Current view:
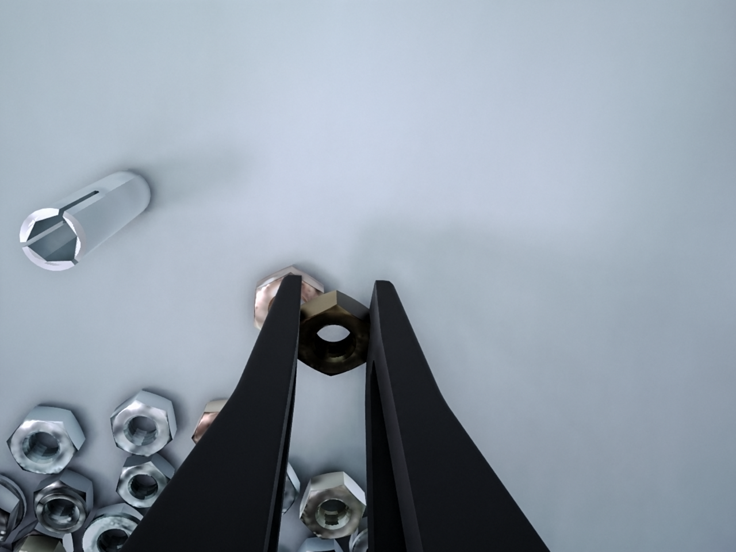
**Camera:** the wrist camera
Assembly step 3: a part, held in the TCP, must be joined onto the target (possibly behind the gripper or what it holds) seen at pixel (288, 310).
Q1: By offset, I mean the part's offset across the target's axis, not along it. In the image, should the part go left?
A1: Yes

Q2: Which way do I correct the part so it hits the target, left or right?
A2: left

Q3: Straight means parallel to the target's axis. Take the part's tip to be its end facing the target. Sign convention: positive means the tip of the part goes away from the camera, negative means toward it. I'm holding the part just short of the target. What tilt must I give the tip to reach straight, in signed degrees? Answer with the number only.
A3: 12

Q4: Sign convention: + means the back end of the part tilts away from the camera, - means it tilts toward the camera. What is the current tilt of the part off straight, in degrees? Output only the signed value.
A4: +12

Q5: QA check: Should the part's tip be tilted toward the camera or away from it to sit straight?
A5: The tip should be tilted 12° away from the camera.

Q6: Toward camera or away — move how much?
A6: 3 mm away from the camera.
